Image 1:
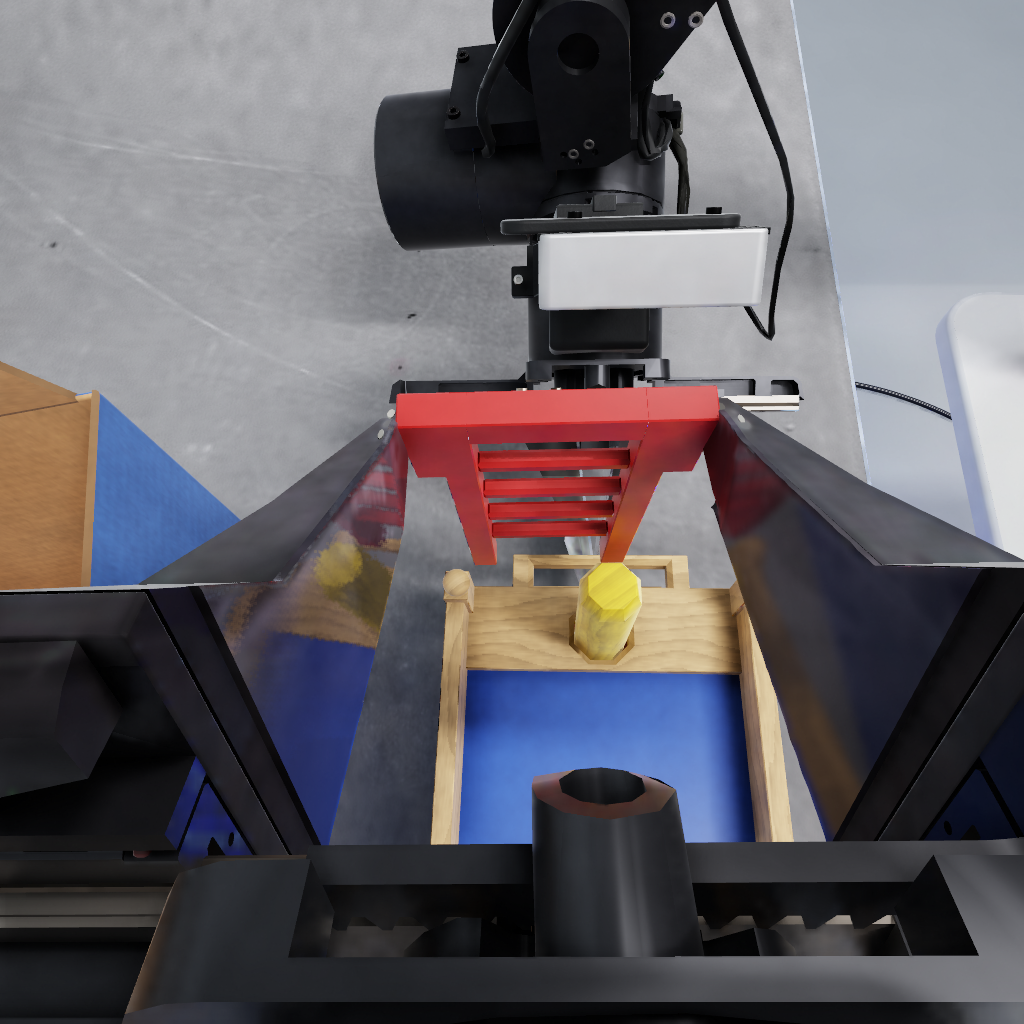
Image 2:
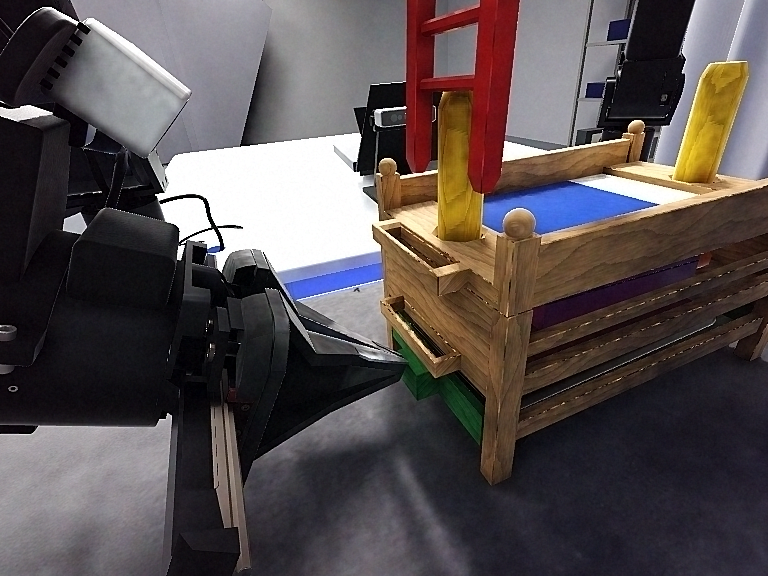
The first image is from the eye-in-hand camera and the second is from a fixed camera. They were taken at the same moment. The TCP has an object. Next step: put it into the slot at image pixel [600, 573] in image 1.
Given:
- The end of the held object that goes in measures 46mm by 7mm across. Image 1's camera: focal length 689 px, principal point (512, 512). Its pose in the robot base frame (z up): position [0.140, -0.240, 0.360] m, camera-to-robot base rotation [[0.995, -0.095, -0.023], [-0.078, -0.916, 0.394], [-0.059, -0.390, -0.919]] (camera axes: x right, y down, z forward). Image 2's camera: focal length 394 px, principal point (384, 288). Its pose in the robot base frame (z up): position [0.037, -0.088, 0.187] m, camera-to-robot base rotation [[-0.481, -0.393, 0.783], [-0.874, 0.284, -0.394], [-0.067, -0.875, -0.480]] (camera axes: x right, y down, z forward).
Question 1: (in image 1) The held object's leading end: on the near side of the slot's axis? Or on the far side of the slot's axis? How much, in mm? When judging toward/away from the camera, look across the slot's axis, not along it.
near side, 5 mm
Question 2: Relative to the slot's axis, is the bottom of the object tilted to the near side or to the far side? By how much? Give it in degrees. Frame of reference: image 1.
far side, 3.5°
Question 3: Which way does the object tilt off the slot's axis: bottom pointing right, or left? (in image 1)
left
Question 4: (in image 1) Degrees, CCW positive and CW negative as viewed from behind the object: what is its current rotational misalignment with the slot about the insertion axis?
1.8°
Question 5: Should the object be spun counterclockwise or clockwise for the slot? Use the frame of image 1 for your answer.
Clockwise
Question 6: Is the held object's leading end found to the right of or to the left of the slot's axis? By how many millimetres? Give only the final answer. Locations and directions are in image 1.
left, 18 mm
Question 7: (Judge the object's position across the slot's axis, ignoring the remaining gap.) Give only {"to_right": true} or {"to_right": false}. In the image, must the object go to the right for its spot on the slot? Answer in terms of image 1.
{"to_right": true}
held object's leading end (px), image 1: (547, 557)
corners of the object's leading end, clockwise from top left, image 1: (479, 551), (616, 548), (617, 563), (479, 565)
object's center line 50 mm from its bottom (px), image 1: (551, 503)
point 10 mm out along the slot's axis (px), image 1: (601, 564)
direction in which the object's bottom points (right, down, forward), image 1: [0.03, 0.33, 0.94]
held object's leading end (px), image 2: (446, 181)
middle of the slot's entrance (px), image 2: (415, 241)
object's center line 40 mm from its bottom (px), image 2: (453, 41)
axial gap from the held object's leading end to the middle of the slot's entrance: 27 mm
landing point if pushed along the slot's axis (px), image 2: (445, 255)
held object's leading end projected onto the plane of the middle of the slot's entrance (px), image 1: (548, 582)
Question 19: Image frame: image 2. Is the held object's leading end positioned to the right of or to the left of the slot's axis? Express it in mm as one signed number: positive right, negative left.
12
